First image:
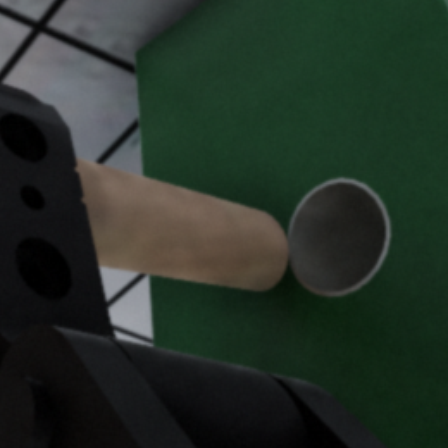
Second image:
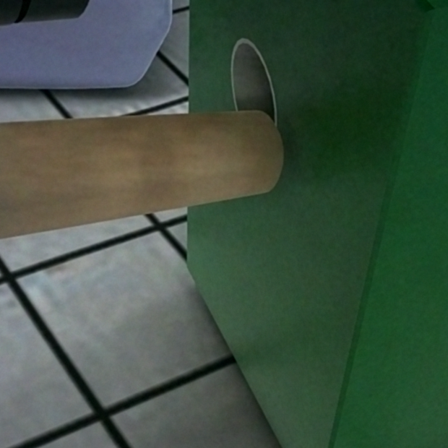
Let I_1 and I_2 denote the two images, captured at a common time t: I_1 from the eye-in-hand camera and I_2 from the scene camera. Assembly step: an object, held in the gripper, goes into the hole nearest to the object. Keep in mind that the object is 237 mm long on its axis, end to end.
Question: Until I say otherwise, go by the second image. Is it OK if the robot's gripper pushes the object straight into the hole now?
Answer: Not yet. Swing the object's tail end 5° down in the image and 12° farther from the camera, pivoting on its leading end. Move the object 8.1 mm up in the image and 8.0 mm farther from the camera. Then push it straight in.
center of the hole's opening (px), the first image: [335, 235]
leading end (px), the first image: [262, 250]
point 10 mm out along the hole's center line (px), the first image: [288, 208]
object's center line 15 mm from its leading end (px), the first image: [190, 234]
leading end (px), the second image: [265, 151]
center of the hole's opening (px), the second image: [253, 99]
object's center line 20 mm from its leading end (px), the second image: [146, 165]
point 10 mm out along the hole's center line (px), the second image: [193, 110]
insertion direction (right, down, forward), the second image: [0.89, -0.28, 0.37]
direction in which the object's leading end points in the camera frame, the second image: [0.80, -0.21, 0.56]
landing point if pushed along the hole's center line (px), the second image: [282, 147]
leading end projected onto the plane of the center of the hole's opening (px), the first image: [274, 257]
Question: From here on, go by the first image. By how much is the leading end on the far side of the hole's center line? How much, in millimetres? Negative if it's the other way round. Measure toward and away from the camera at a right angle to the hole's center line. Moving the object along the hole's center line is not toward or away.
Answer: 8.3
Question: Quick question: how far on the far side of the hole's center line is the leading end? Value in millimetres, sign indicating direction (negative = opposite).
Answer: 8.3
